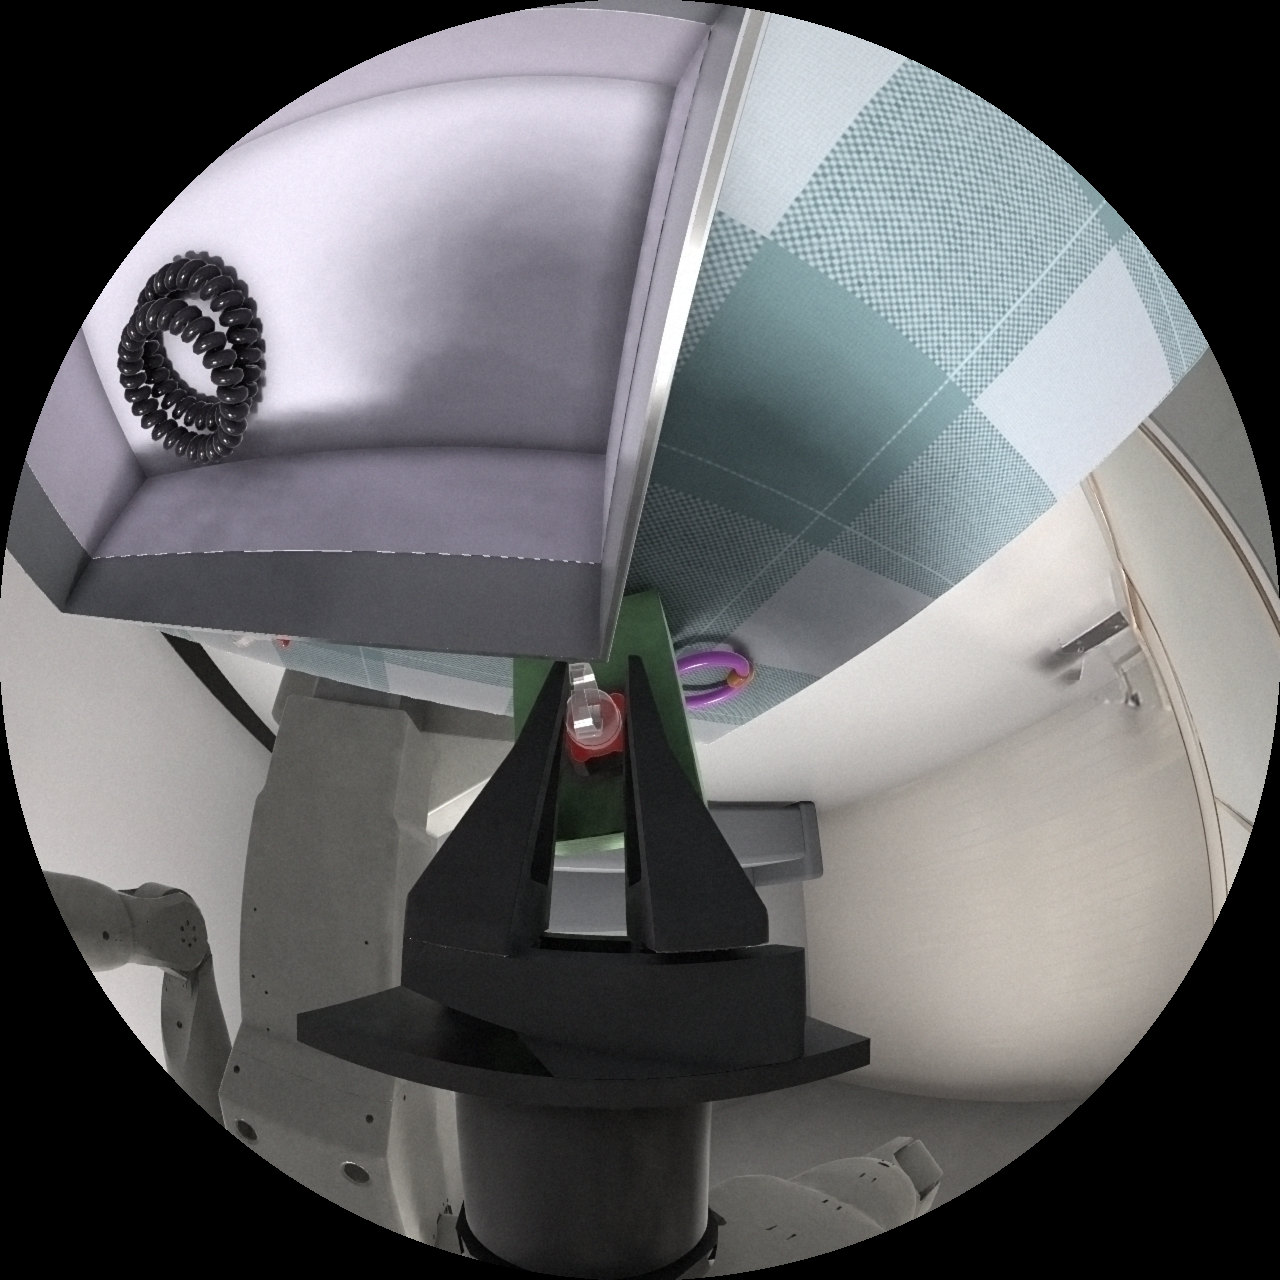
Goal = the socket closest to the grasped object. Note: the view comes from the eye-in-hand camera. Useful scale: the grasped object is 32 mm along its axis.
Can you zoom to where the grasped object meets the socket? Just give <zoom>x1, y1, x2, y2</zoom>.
<zoom>480, 640, 670, 830</zoom>
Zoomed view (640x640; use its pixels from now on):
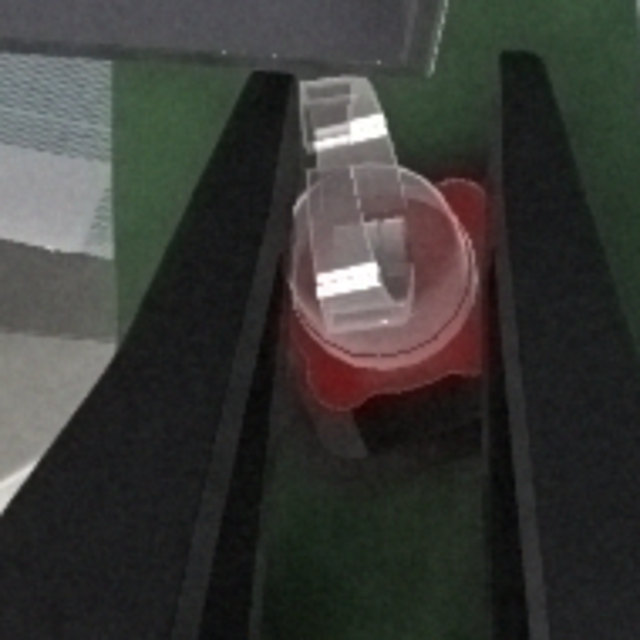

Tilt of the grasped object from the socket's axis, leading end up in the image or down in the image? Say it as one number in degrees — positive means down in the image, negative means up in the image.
-2.3

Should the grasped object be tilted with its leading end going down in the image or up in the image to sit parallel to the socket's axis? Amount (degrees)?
down, 2.3°

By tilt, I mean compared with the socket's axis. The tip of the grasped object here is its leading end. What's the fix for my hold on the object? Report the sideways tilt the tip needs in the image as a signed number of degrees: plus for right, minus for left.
8.7°

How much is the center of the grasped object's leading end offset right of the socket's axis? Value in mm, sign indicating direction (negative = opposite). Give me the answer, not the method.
-0.4
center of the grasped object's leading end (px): (392, 291)
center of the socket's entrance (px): (409, 308)
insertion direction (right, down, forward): [0.21, 0.52, 0.83]
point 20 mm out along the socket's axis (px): (341, 227)
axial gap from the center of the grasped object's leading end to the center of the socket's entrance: 4.2 mm
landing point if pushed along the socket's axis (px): (405, 307)
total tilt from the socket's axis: 9.0°
